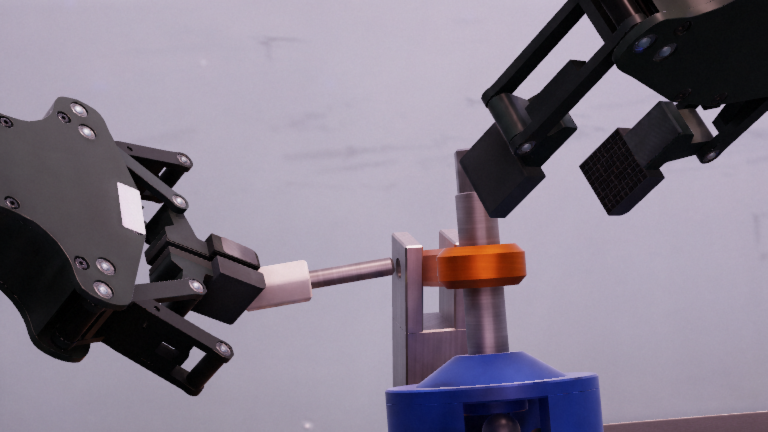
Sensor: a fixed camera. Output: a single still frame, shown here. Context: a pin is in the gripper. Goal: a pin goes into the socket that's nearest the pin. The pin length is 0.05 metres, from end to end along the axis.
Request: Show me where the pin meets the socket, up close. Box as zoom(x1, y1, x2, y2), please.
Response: zoom(310, 200, 440, 330)
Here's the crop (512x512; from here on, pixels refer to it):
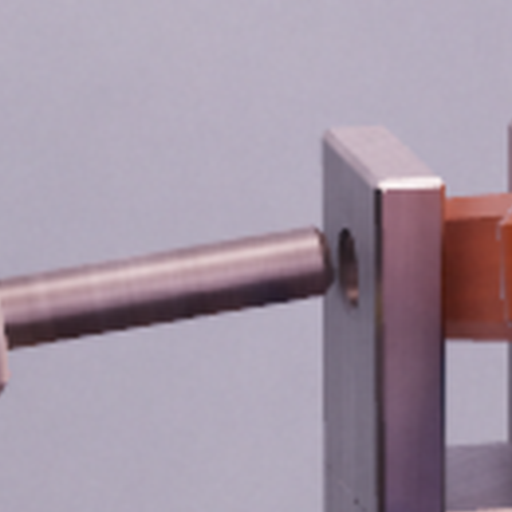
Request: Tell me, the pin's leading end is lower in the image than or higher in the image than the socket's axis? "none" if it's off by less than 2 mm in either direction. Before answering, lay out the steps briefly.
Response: Leading end at (328, 258), socket at (350, 271)
Gap along the axis ≈ 2.8 mm
Pushed straight in, it lands at (361, 256)
Its miss has a component of 14.3 px up in the image
Scale that way ≈ 11.97 px/mm
Offset = 14.3 / 11.97 = 1.2 mm
Answer: none
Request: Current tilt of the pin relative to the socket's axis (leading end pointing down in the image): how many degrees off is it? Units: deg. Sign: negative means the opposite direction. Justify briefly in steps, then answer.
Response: Leading end at (328, 258)
20 mm back along its center line: (92, 299)
If it were straight, that would be at (92, 274)
The difference has a component of 24.4 px down in the image
At about 12.12 px/mm, that's 24.4 / 12.12 = 2.0 mm
Its tail end leans asin(2.0 / 20) = 6° that way, so its leading end points up in the image
Answer: -6
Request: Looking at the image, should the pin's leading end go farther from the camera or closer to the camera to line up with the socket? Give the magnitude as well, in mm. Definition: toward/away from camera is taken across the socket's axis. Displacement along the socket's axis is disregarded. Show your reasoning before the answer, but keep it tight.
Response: Leading end at (328, 258), socket at (350, 271)
Gap along the axis ≈ 2.8 mm
Pushed straight in, it lands at (361, 256)
Its miss has a component of 12.1 px closer to the camera
Scale that way ≈ 2.64 px/mm
Offset = 12.1 / 2.64 = 4.6 mm
Answer: farther, 4.6 mm
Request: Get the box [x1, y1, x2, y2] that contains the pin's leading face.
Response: [321, 223, 336, 294]
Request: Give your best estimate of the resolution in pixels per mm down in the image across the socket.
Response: 11.9
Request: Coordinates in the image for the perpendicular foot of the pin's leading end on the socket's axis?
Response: (318, 273)
